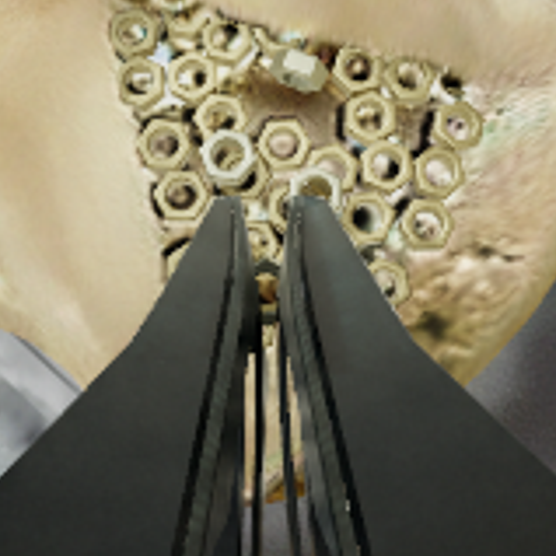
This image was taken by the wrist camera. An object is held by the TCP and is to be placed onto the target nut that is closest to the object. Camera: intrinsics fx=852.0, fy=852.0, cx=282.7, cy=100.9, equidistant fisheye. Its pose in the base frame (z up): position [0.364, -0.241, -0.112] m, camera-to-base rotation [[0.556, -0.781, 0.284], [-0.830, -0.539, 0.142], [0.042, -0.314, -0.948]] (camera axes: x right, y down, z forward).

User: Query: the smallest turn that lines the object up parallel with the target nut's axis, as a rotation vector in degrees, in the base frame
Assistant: [-11, 18, 0]

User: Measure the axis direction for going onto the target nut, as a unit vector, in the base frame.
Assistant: [0.00, 0.00, -1.00]

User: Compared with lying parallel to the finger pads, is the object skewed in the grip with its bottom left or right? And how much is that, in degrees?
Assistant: Hard to tell from this view: probably between 4.0 degrees left and 24.0 degrees right. A closer look or another angle would help.

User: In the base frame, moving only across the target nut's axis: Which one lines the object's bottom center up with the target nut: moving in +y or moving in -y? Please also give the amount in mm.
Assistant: +y, 6.0 mm

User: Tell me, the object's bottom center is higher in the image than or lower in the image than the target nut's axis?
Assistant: lower

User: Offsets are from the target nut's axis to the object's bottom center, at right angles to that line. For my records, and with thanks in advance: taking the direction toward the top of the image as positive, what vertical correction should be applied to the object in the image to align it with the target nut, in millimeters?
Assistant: +8.4 mm

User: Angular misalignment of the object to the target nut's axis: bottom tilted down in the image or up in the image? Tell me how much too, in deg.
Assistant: Can't tell exactly from this view: probably between 44.0 degrees up and 10.0 degrees up. A closer look or another angle would help.

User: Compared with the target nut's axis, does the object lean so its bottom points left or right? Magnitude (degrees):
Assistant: Can't tell exactly from this view: probably between 15.0 degrees left and 18.0 degrees right. I'd look again from closer, or from another side.

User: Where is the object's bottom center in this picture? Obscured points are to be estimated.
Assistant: (265, 286)

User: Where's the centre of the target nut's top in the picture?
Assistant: (252, 245)

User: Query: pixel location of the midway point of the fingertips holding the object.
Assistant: (262, 240)

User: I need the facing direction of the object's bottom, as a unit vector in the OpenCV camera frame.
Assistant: [-0.02, -0.04, 1.00]

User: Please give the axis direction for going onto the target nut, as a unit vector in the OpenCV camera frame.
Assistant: [-0.04, 0.31, 0.95]

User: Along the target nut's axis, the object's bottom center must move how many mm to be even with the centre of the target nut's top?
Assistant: Can't tell exactly from nearly end-on: probably 16 to 30 mm. A side view would help.

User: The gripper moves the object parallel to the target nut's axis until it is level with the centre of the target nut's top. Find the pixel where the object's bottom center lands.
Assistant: (262, 299)

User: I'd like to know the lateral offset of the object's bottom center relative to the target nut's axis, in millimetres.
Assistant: 8.5 mm
